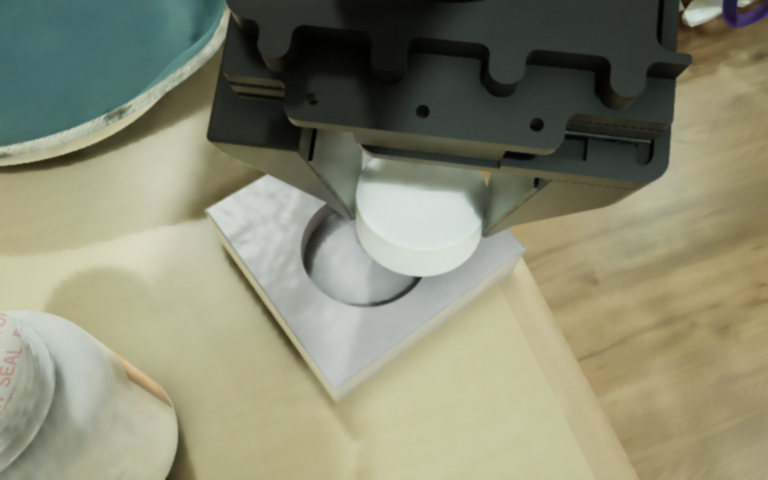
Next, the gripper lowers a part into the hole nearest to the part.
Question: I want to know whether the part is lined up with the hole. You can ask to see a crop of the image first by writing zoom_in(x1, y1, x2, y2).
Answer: zoom_in(260, 90, 630, 460)
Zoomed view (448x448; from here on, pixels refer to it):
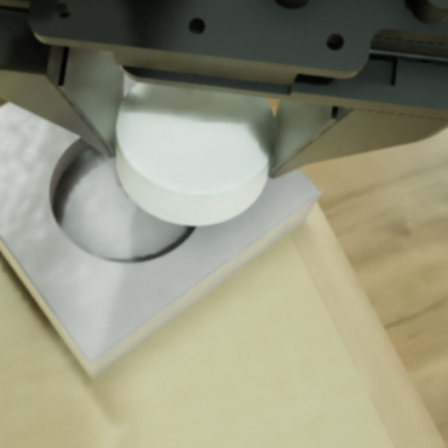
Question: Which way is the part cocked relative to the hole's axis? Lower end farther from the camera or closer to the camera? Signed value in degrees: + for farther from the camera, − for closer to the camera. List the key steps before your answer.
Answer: Lower end at [192, 159]
10 mm back along its center line: [194, 139]
If it were straight, that would be at [195, 142]
The difference has a component of 2.5 px farther from the camera
At about 3.05 px/mm, that's 2.5 / 3.05 = 0.8 mm
Its tail end leans asin(0.8 / 10) = 5° that way, so its lower end points closer to the camera
Answer: -5
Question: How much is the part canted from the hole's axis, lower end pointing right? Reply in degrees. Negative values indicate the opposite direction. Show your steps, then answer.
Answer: Lower end at [192, 159]
10 mm back along its center line: [194, 139]
If it were straight, that would be at [195, 142]
The difference has a component of 1.0 px left
At about 3.59 px/mm, that's 1.0 / 3.59 = 0.3 mm
Its tail end leans asin(0.3 / 10) = 2° that way, so its lower end points right
Answer: 2
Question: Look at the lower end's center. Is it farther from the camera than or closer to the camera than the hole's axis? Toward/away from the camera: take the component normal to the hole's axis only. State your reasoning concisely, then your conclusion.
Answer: Lower end at [192, 159], hole at [127, 189]
Gap along the axis ≈ 8.3 mm
Pushed straight in, it lands at [189, 173]
Its miss has a component of 22.1 px farther from the camera
Scale that way ≈ 2.94 px/mm
Offset = 22.1 / 2.94 = 7.5 mm
Answer: Farther
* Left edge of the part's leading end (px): [116, 153]
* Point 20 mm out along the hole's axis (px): [128, 155]
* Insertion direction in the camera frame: [-0.04, 0.47, 0.88]
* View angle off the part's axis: 35°
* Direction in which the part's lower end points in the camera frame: [-0.01, 0.54, 0.84]
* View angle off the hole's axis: 27°
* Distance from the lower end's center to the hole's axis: 19.5 mm
